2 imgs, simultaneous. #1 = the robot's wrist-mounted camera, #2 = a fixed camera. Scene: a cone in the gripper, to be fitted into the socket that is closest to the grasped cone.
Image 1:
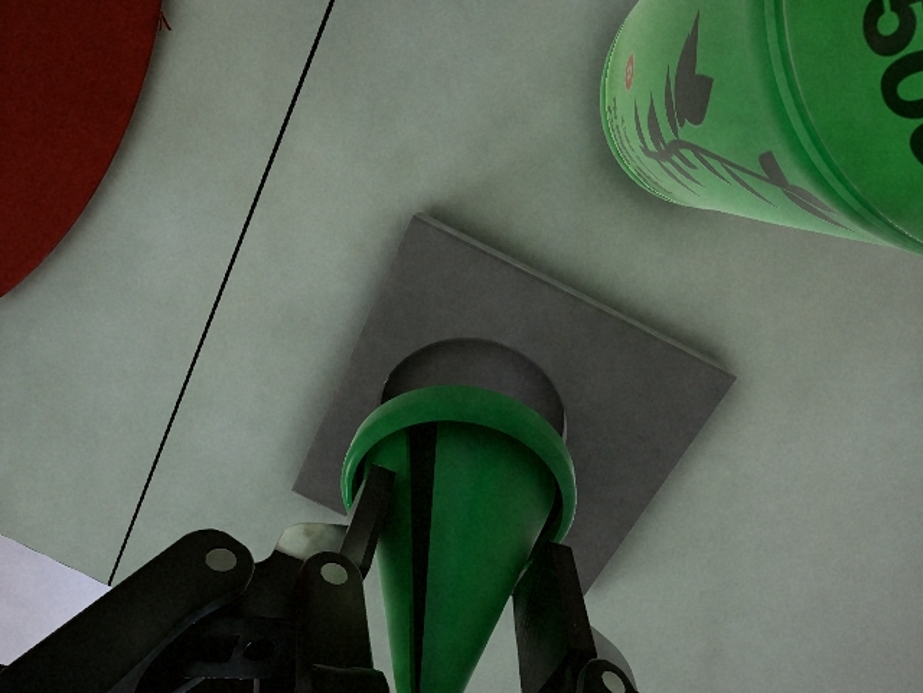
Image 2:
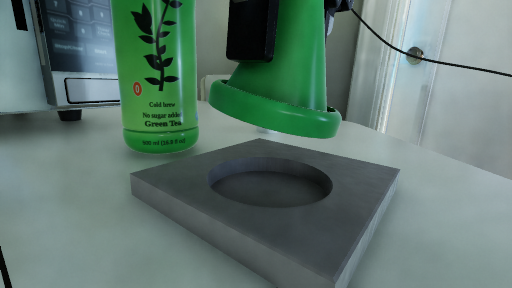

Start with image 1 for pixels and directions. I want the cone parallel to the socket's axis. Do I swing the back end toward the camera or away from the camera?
Toward
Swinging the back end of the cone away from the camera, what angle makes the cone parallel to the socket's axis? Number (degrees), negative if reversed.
-12
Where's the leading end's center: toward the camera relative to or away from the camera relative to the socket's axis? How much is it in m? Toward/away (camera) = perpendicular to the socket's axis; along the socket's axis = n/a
Toward, 0.0004 m
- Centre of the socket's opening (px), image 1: (468, 430)
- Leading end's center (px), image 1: (459, 479)
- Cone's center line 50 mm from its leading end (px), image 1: (437, 627)
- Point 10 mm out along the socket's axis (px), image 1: (466, 442)
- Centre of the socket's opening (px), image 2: (269, 176)
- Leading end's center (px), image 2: (272, 115)
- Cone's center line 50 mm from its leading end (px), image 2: (299, 16)
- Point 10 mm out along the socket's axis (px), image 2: (270, 159)
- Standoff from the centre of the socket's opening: 0.0352 m
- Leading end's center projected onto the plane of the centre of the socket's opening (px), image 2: (268, 175)
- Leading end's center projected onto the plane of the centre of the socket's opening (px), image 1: (469, 429)
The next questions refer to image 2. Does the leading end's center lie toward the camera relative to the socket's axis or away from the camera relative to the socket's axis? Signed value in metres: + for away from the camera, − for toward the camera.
0.0004
